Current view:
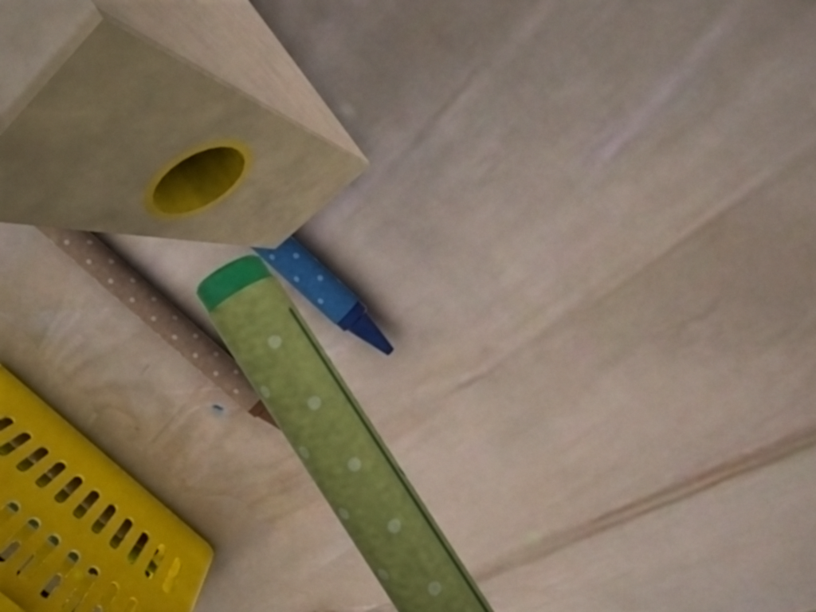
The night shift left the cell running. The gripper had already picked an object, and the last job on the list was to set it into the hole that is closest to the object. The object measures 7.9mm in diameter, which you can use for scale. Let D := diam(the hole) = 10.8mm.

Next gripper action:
Swing the object's back end 6° toward the camera, pivoting on its leading end. Shift the object 3 mm right. Then slide it straight in.
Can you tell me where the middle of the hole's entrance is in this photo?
(200,181)
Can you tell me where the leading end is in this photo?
(227,273)
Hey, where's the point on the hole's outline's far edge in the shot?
(212,201)
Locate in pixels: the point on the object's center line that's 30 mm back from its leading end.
(386,518)
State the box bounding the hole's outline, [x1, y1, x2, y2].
[152, 146, 244, 213]
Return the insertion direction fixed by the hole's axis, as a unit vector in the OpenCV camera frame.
[-0.58, -0.80, 0.13]
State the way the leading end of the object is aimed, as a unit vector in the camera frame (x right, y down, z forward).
[-0.55, -0.84, 0.02]
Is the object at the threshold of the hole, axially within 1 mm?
No
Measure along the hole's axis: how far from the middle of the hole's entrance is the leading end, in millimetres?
11 mm
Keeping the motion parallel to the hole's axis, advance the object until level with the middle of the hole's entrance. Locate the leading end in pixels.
(172,193)
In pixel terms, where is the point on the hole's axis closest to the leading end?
(254,259)
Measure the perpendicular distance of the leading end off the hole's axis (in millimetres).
3 mm
